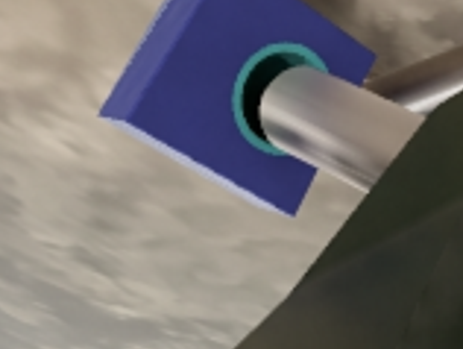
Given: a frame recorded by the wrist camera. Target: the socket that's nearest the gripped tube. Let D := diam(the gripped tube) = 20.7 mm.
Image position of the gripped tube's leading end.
[301, 109]
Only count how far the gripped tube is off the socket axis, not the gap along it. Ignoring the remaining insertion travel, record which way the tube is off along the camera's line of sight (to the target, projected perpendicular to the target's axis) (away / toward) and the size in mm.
Away, 3 mm
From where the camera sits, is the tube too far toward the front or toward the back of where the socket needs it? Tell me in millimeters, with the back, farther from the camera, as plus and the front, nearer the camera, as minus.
+3 mm
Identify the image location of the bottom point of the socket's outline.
[279, 146]
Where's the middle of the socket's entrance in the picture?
[285, 98]
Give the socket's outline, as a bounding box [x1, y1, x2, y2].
[241, 51, 326, 145]
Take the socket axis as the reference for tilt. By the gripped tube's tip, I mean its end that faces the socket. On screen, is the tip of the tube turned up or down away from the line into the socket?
up
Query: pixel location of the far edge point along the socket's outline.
[326, 102]
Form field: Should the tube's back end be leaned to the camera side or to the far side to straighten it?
The back end should be leaned 5° to the far side.
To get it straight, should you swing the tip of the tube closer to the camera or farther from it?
closer
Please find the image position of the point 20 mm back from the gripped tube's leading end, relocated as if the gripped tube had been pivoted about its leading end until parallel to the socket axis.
[344, 113]
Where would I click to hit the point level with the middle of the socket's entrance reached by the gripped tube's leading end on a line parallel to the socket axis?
[295, 108]
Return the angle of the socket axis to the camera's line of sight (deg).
27
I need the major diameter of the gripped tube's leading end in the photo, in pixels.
89
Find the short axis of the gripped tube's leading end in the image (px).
79
